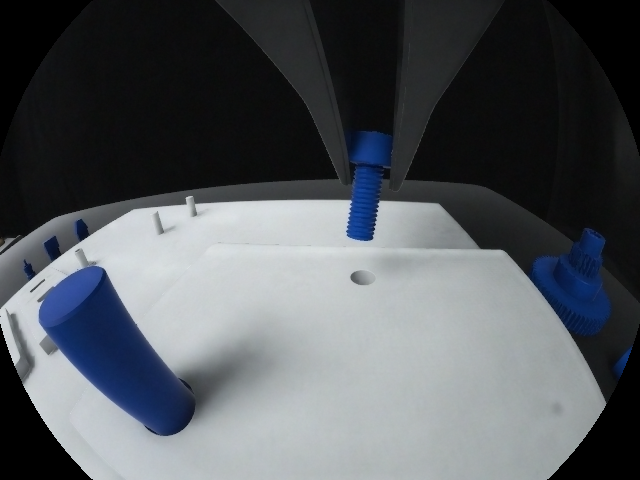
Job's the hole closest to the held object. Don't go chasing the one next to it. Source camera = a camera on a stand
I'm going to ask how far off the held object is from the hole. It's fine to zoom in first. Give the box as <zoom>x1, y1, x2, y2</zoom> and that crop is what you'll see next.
<zoom>200, 80, 500, 380</zoom>
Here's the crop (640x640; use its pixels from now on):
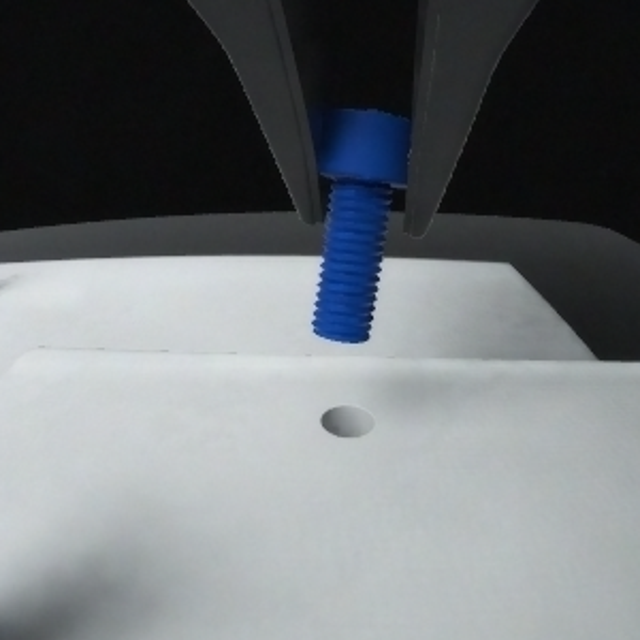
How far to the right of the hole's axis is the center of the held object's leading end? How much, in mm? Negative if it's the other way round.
-1.9
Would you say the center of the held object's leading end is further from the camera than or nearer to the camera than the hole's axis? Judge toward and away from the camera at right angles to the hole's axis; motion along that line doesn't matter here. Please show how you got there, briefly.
Bottom at (340, 333), hole at (348, 420)
Gap along the axis ≈ 20.5 mm
Pushed straight in, it lands at (334, 452)
Its miss has a component of 32.6 px nearer to the camera
Scale that way ≈ 3.82 px/mm
Offset = 32.6 / 3.82 = 8.5 mm
Final answer: nearer
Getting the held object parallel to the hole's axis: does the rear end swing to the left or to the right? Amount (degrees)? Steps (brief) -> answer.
Bottom at (340, 333)
20 mm back along its center line: (362, 182)
If it were straight, that would be at (342, 182)
The difference has a component of 20.1 px to the right
At about 8.14 px/mm, that's 20.1 / 8.14 = 2.5 mm
Its rear end leans asin(2.5 / 20) = 7° that way, so its bottom points to the left
Final answer: 7° left
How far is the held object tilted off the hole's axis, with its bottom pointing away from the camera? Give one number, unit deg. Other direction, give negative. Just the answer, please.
-12
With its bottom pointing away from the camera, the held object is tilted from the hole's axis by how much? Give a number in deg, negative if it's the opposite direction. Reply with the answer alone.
-12
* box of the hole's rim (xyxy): [321, 405, 373, 436]
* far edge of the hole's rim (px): (348, 405)
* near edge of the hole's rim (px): (347, 436)
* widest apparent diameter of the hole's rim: 52 px
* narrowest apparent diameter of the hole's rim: 32 px
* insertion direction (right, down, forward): [0.05, 0.89, 0.46]
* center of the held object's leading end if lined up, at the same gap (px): (354, 308)
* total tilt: 14°
